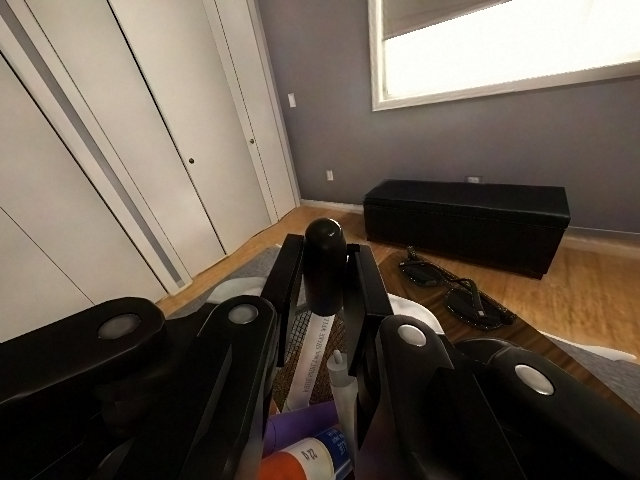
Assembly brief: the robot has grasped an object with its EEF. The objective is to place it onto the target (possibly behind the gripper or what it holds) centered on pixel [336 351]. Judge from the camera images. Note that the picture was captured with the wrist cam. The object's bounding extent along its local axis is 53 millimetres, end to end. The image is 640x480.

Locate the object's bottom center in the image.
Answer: (325, 298)
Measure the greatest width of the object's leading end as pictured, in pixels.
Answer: 38 px
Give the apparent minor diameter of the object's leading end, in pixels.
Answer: 36 px
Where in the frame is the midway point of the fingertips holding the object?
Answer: (325, 263)
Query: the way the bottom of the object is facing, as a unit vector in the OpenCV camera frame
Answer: [0.02, 0.61, 0.79]
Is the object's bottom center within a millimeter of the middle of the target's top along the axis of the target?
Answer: no
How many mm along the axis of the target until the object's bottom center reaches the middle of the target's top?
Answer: 39.4 mm
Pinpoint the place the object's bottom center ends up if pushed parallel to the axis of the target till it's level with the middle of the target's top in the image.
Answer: (339, 348)
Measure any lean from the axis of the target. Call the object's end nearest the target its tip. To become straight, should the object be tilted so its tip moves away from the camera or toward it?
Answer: It should be tilted so its tip moves toward the camera.
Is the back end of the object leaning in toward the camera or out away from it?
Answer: toward
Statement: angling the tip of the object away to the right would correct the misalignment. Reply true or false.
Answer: true
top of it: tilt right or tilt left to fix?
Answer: left
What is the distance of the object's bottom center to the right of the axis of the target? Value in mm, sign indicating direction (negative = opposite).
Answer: 2.1
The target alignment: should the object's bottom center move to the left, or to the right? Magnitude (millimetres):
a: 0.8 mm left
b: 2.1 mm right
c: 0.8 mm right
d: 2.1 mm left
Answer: d
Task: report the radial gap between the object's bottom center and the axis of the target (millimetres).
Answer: 2.7 mm
